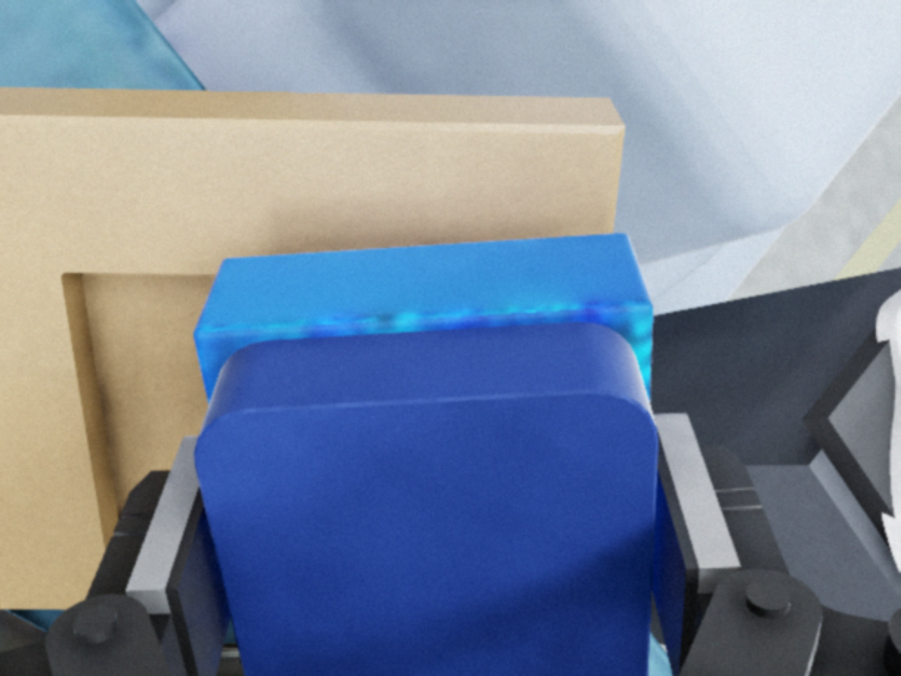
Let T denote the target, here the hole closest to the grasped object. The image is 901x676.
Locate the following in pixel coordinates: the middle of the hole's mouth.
(260, 432)

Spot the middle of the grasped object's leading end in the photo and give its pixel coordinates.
(437, 411)

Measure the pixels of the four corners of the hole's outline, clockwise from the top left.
(60, 272), (437, 277), (429, 569), (107, 566)

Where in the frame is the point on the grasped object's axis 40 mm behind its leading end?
(436, 575)

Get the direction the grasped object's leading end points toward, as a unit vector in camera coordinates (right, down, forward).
[0.01, -0.52, 0.86]

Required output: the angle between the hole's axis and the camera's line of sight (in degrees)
34.2°

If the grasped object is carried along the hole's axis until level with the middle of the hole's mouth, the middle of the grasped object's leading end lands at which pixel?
(435, 346)

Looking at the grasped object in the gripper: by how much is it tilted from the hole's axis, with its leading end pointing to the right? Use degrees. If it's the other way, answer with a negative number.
0.9

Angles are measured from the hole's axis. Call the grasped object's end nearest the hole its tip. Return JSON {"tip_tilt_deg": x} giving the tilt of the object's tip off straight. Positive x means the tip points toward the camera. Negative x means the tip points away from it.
{"tip_tilt_deg": 2.3}

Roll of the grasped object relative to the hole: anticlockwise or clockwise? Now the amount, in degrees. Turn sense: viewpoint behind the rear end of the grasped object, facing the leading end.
anticlockwise, 5.5°

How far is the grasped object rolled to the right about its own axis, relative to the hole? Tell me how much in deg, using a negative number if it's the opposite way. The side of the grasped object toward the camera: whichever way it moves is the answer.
-5.5

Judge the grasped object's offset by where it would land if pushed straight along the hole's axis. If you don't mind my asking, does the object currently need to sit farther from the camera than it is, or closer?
farther

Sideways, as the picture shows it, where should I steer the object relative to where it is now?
Further left

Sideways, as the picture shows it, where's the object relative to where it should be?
Too far right
